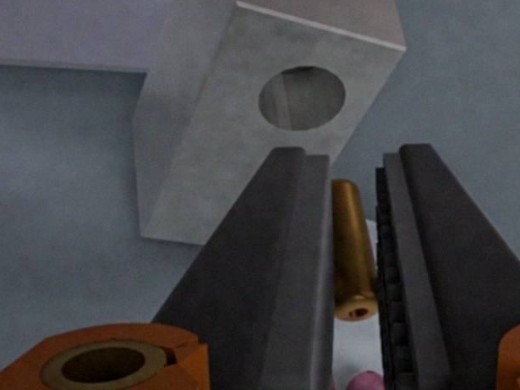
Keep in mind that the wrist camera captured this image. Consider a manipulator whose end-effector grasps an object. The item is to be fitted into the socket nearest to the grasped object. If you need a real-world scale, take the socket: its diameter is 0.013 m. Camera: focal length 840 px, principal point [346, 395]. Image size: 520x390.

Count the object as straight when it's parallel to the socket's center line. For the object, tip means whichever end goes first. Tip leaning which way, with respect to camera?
Toward the camera.

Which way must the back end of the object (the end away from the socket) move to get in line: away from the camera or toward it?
Toward it

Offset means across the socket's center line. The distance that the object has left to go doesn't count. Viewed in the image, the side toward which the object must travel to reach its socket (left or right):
Left

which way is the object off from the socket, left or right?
right

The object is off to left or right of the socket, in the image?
Right

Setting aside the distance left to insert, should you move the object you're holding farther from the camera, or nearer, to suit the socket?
Nearer

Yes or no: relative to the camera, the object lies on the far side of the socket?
Yes

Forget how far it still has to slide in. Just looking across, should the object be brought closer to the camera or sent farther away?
closer
